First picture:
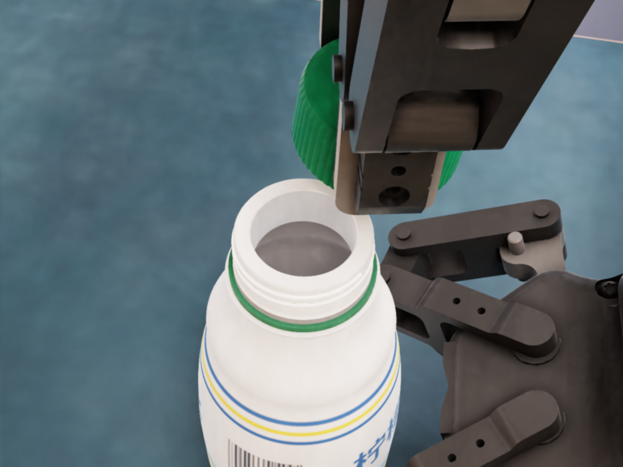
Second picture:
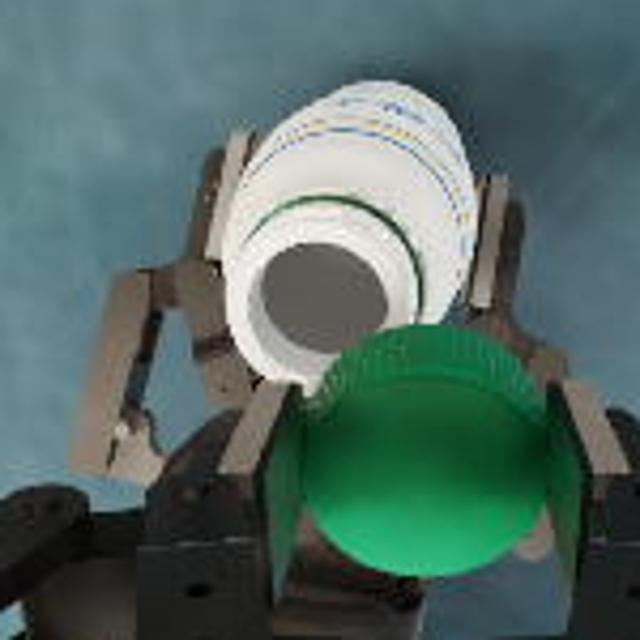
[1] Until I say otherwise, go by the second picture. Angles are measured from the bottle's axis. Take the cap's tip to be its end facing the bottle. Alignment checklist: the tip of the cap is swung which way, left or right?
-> left
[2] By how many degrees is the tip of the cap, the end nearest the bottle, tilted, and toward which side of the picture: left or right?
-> 2° to the left
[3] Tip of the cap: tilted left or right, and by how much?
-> Left by 2°
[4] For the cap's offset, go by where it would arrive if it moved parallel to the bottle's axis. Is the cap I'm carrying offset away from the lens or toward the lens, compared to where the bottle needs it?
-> It's offset away from the lens.
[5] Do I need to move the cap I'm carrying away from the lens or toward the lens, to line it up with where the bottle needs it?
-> I need to move it toward the lens.
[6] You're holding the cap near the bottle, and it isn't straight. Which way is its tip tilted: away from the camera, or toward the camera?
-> toward
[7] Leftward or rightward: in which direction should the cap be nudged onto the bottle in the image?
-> Leftward
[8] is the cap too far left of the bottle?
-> no
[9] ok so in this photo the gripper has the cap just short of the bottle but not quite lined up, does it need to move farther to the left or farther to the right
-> farther to the left
